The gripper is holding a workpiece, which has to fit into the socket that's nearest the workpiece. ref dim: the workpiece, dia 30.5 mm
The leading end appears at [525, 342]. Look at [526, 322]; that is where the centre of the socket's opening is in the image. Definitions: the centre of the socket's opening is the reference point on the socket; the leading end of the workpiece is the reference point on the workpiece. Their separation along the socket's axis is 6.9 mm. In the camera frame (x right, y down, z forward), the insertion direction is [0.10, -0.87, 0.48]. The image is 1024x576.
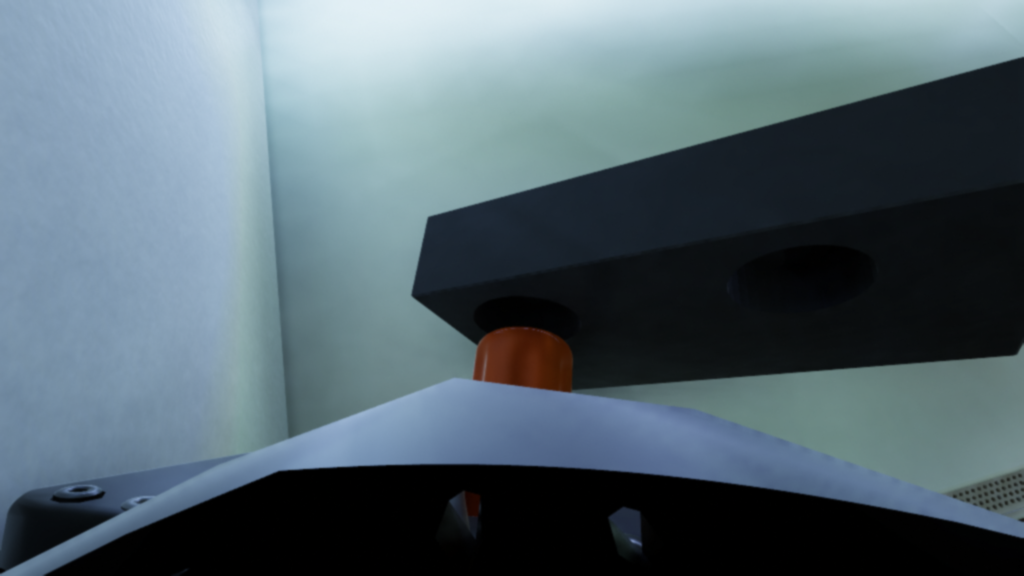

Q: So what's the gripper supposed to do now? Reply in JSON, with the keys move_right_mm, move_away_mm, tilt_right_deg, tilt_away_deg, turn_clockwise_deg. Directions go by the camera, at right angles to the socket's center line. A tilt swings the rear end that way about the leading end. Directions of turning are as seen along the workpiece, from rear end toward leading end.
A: {"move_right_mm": -0.1, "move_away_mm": -0.5, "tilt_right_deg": -1, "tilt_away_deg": 0, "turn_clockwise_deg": 0}

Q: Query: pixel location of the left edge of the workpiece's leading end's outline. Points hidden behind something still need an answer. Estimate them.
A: [482, 338]

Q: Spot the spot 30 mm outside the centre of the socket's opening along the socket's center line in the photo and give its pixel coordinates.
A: [518, 412]

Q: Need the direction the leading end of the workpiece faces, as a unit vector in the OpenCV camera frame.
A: [0.09, -0.87, 0.49]

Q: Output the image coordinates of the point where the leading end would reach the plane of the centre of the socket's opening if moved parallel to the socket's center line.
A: [527, 322]

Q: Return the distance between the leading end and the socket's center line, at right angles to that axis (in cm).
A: 0.0 cm
